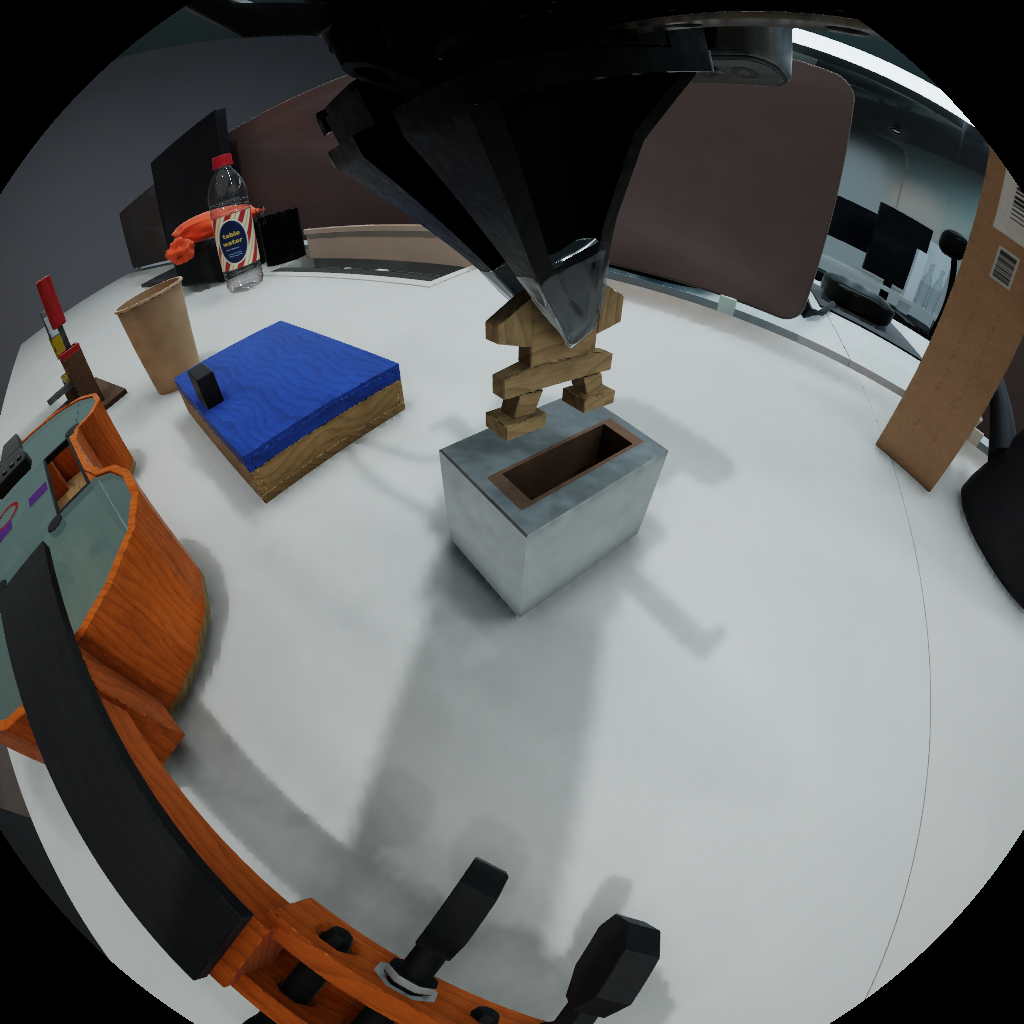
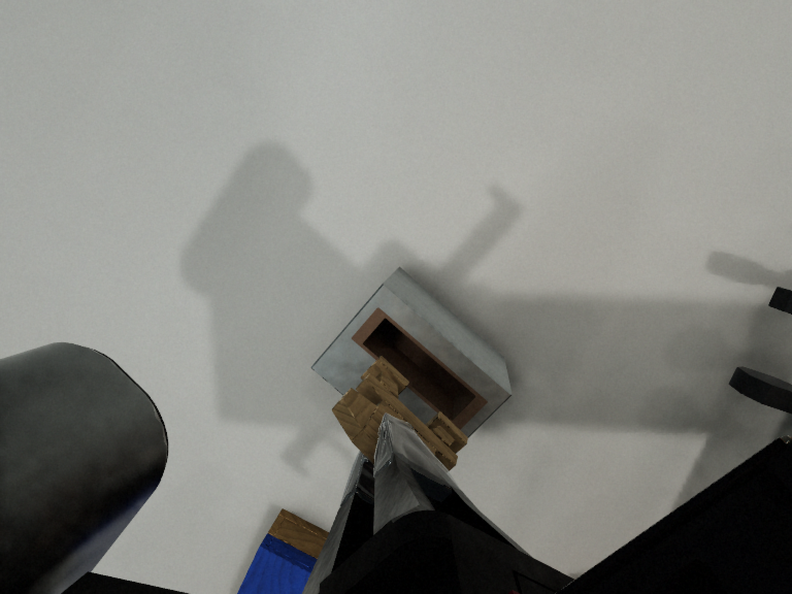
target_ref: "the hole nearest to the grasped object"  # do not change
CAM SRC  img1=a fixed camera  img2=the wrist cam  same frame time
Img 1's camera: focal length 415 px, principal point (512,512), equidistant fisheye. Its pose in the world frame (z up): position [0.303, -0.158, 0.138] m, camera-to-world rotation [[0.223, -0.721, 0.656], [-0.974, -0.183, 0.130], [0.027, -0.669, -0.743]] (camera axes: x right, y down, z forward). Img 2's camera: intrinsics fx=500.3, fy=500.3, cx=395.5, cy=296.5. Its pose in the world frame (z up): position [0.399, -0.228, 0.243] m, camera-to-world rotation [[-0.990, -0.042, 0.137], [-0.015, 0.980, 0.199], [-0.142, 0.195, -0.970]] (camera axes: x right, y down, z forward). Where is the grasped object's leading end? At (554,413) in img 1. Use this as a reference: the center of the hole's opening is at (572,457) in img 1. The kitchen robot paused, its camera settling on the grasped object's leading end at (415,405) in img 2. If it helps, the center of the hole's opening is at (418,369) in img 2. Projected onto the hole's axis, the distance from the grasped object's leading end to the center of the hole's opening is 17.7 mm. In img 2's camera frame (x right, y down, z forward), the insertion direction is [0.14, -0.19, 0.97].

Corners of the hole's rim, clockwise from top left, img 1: (501,473), (603,423), (632,443), (531,500)
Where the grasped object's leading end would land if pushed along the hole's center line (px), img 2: (419,388)
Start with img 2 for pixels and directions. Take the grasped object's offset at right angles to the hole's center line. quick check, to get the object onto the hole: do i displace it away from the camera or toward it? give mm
toward the camera, 8 mm
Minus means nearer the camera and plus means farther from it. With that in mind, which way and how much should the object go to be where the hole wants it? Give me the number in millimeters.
-8 mm
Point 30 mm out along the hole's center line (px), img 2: (410,397)
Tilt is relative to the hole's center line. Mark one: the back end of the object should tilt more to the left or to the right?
right
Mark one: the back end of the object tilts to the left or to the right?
left
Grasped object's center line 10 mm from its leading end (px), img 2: (410,416)
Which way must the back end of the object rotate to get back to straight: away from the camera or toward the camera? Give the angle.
Toward the camera, 3.3°
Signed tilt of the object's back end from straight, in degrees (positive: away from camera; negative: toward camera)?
+3.3°
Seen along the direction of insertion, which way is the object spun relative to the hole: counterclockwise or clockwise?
It's spun clockwise.
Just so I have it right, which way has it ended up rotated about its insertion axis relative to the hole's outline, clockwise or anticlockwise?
Clockwise
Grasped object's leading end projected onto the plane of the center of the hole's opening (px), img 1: (549,454)
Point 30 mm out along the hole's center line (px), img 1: (583,384)
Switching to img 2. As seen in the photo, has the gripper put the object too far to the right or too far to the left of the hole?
It has put it too far to the right.
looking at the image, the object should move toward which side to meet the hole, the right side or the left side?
the left side
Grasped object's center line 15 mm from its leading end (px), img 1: (557,370)
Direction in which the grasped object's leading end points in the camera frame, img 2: [0.24, -0.23, 0.94]
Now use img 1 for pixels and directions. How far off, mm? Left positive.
8 mm
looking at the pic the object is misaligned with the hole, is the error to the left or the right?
to the left
